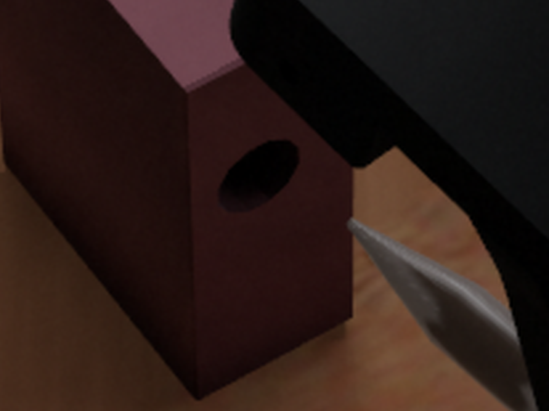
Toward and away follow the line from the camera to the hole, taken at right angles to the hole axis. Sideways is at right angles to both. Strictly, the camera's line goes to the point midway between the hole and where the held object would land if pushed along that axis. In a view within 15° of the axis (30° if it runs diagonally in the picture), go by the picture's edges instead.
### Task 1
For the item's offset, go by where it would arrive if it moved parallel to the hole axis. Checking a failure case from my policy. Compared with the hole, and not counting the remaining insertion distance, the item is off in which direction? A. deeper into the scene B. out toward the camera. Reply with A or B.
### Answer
B
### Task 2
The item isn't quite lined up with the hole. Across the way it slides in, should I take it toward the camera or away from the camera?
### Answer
away
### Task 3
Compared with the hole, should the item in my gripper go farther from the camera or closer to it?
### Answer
It should go farther from the camera.
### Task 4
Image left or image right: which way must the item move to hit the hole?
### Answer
Image left
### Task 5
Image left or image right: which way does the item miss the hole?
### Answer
Image right
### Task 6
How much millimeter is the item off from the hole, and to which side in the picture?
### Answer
4 mm to the right
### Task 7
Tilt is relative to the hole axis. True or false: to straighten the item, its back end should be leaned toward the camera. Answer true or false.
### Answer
true
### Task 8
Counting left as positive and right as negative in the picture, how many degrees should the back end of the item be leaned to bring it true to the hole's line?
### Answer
8°
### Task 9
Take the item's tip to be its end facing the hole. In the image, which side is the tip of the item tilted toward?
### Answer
Left
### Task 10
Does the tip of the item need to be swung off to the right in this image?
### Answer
Yes.
